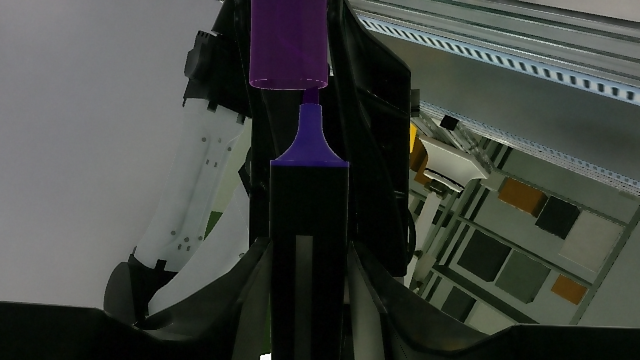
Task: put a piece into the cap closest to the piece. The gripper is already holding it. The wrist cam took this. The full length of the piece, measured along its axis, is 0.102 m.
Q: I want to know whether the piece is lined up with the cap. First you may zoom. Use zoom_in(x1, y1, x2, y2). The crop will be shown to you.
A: zoom_in(210, 0, 420, 210)
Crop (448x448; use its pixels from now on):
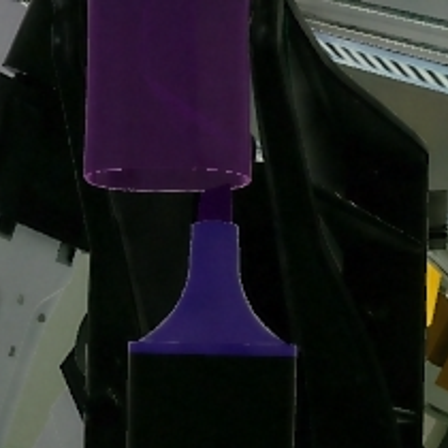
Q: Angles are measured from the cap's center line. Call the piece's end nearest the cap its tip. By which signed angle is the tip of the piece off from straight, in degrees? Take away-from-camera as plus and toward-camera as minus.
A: -3.1°
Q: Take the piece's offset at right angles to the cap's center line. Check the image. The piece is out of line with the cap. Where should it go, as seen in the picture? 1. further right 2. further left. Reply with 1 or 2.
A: 2
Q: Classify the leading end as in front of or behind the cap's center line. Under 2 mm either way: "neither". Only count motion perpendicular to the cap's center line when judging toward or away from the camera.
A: neither
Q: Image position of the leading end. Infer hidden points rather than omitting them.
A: [216, 183]
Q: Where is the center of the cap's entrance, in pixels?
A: [167, 180]
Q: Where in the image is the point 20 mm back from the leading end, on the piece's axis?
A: [214, 307]
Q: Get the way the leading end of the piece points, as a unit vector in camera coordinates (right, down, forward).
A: [0.02, -1.00, -0.04]
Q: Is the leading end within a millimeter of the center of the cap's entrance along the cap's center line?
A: Yes
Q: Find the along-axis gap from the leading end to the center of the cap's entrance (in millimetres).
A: 0.3
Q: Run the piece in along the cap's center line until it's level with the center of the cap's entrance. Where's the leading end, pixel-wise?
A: [216, 181]
